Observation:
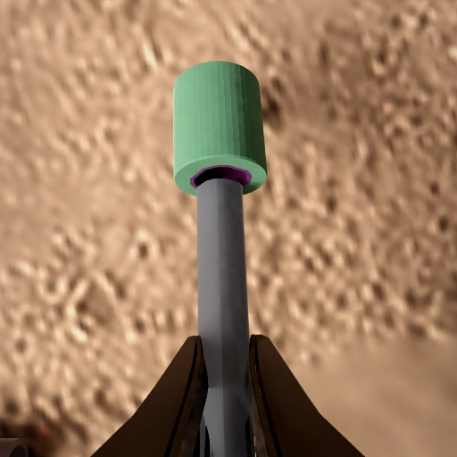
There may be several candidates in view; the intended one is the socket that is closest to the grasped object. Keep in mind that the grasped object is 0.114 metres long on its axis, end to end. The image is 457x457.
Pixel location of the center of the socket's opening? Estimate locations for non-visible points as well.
(220, 180)

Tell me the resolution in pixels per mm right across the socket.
3.8

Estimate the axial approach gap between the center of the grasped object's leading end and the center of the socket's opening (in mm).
1

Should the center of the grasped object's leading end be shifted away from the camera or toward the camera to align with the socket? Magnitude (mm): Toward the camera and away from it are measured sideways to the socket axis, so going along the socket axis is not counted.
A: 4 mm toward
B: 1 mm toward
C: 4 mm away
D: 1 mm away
A

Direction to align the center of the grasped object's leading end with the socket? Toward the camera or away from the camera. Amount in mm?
4 mm toward

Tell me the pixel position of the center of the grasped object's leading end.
(219, 188)

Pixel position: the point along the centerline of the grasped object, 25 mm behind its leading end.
(221, 279)

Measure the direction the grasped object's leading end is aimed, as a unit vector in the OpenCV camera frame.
[-0.03, -0.95, 0.32]

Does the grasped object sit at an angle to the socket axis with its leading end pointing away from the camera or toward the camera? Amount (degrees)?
1° toward

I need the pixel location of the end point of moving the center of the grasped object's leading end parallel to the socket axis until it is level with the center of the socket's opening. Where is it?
(219, 186)

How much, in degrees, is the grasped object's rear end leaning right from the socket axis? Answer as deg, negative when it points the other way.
-1

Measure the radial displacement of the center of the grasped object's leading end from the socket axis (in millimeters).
4
